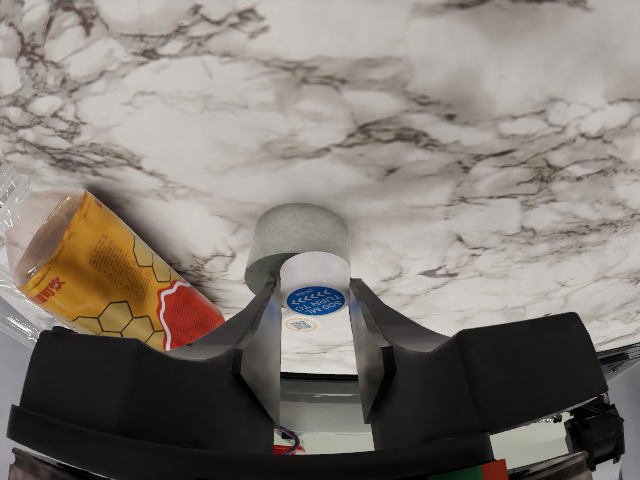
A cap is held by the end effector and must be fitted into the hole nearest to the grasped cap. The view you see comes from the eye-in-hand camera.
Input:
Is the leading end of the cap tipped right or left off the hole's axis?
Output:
Left

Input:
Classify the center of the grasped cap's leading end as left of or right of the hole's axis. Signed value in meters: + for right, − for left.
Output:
0.0079

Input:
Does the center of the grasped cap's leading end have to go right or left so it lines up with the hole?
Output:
Left

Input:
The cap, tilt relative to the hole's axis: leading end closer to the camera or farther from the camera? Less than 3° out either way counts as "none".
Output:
none

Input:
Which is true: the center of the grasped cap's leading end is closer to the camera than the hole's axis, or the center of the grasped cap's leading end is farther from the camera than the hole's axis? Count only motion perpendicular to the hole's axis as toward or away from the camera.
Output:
Closer

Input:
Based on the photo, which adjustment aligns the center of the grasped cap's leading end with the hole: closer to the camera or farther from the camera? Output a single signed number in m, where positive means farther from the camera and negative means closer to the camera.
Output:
0.0152
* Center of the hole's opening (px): (297, 285)
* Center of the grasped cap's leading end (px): (315, 272)
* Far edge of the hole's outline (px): (296, 301)
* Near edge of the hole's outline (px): (298, 266)
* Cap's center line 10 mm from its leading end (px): (315, 291)
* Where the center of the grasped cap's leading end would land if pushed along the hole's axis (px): (315, 268)
